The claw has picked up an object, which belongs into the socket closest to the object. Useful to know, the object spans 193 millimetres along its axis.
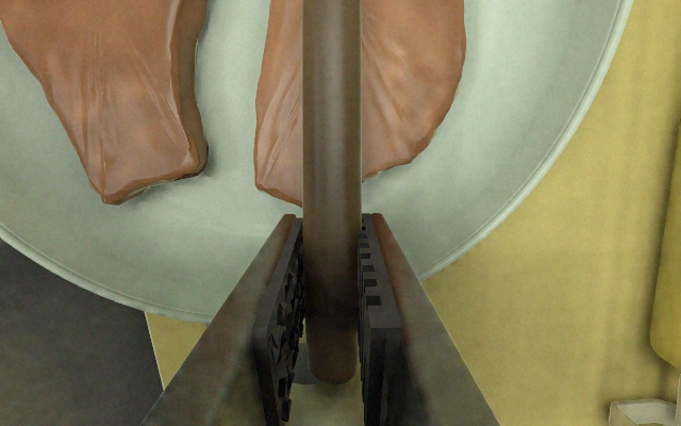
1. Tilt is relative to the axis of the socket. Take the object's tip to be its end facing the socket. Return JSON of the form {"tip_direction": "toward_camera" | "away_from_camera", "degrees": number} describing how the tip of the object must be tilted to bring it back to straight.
{"tip_direction": "toward_camera", "degrees": 4}

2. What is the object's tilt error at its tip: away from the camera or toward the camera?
The tip is off by 4° away from the camera.

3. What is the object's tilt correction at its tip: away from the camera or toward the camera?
The tip needs 4° toward the camera.

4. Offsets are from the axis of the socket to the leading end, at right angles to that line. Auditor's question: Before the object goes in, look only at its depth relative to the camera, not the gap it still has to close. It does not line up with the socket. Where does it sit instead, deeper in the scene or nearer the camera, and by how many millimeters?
Nearer the camera, 5 mm

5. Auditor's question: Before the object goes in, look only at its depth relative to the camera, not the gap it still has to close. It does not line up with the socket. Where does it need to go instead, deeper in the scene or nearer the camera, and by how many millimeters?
Deeper in the scene, 5 mm

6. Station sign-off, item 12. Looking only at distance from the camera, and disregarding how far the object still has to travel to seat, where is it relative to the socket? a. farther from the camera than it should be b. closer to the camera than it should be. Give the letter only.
b

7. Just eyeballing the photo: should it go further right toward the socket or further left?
It should go further left.
